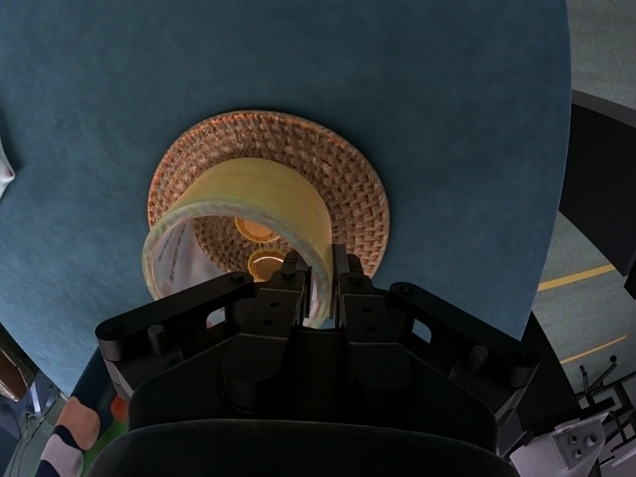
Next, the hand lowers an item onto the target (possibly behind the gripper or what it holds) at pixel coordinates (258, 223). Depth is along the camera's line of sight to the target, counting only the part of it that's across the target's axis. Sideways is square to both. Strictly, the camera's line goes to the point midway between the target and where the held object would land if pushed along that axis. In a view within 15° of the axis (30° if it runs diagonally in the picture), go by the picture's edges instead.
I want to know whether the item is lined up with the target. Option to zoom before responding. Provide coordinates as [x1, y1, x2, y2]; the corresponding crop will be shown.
[140, 100, 370, 330]
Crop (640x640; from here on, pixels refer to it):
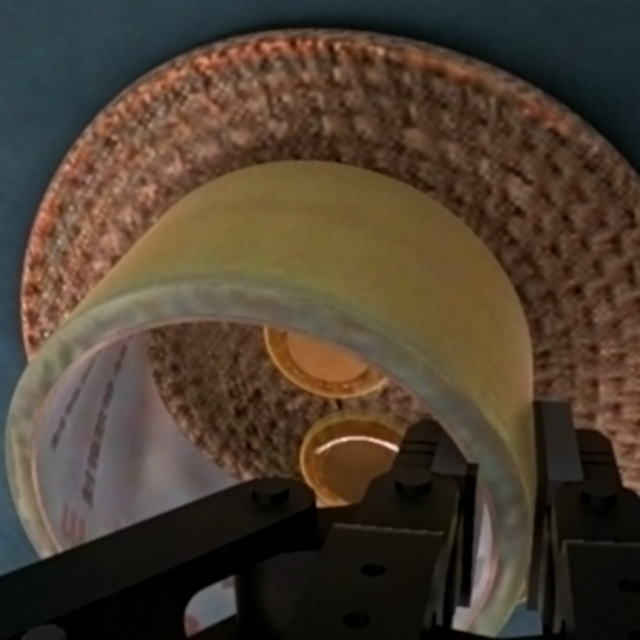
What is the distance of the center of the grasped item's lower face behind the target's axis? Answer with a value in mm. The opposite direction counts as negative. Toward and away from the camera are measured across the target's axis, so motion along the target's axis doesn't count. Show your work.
Leading end at (317, 365), target at (329, 344)
Gap along the axis ≈ 1.7 mm
Pushed straight on, it lands at (319, 361)
Its miss has a component of 19.8 px away from the viewer
Scale that way ≈ 4.01 px/mm
Offset = 19.8 / 4.01 = 4.9 mm
Answer: 4.9
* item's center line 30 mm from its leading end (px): (283, 451)
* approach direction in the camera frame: [0.05, -0.54, 0.84]
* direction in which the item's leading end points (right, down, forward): [0.04, -0.53, 0.85]
